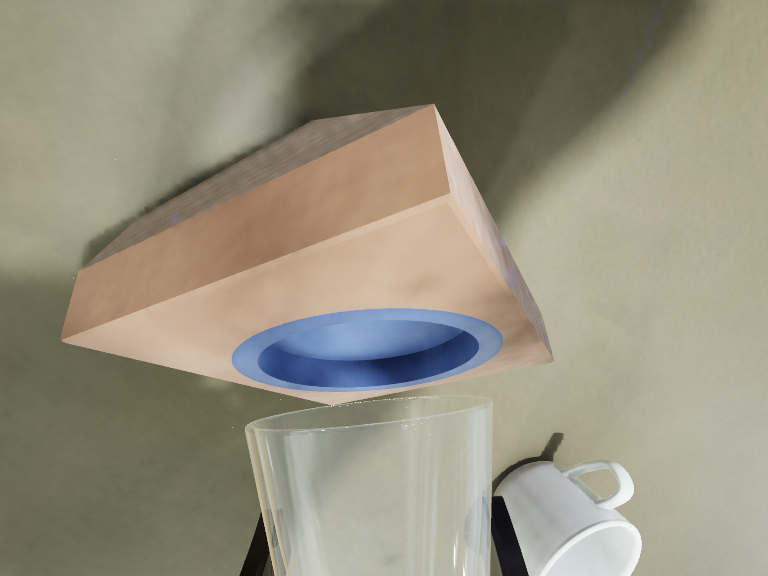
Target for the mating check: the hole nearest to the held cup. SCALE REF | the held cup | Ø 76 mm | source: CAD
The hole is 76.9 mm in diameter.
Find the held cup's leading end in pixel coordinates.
[370, 409]
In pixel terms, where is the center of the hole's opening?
[370, 361]
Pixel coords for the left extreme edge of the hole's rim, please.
[260, 369]
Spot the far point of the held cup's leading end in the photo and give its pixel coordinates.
[369, 400]
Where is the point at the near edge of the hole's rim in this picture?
[367, 320]
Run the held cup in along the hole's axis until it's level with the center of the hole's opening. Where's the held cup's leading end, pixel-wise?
[366, 354]
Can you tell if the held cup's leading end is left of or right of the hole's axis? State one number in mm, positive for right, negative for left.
-1.0
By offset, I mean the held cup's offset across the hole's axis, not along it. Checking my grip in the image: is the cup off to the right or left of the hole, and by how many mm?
Left, 1.0 mm
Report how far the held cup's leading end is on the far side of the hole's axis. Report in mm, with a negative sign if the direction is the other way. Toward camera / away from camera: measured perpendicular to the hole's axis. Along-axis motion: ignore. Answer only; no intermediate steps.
-8.5
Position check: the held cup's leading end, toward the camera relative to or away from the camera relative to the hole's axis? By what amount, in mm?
Toward, 8.5 mm
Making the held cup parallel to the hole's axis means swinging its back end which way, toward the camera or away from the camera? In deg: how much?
Toward, 15°
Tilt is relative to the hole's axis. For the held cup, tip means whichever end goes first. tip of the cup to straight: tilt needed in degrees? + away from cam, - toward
+15°
